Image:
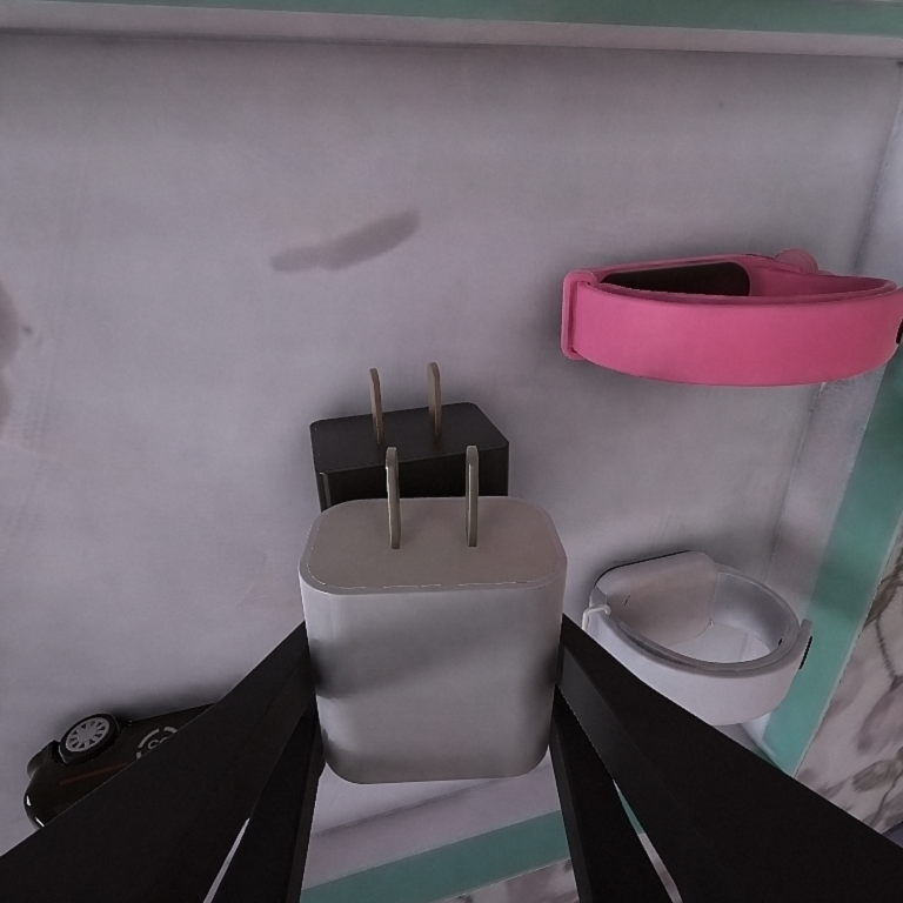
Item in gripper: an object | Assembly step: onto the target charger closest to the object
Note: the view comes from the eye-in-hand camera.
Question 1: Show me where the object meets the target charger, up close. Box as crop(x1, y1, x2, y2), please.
crop(240, 350, 670, 780)
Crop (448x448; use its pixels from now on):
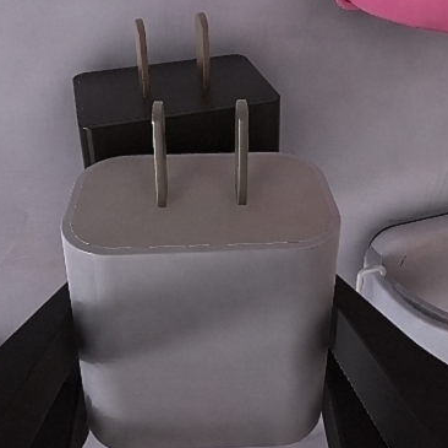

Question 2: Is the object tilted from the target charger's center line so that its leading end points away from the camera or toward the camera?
away

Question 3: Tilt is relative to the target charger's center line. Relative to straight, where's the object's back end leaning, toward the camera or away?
It's leaning toward the camera.

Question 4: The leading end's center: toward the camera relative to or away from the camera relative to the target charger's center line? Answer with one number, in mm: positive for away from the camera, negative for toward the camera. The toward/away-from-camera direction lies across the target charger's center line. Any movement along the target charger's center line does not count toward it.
0

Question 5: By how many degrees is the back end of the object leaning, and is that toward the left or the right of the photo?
12°, toward the left.

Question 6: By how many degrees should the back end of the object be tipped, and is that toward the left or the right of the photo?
12°, toward the right.

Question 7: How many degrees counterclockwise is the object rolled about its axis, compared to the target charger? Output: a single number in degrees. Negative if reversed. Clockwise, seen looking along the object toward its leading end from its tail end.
-1

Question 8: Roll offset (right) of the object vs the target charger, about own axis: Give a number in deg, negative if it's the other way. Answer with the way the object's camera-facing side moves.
1

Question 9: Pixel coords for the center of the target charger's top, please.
(191, 223)

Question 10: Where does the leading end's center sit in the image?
(201, 245)

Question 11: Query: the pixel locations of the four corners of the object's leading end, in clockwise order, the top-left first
(104, 155), (294, 150), (283, 321), (121, 327)

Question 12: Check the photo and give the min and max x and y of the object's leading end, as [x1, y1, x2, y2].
[104, 150, 294, 327]

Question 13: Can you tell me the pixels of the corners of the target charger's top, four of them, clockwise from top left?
(83, 127), (283, 101), (275, 297), (110, 332)

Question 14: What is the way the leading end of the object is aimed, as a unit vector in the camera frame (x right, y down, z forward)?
[-0.05, -0.42, 0.91]

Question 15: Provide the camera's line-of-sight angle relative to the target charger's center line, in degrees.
39

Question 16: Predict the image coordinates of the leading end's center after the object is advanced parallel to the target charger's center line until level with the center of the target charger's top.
(193, 222)

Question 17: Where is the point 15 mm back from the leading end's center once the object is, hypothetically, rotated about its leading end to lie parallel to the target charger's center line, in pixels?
(221, 298)

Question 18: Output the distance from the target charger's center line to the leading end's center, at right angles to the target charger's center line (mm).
0
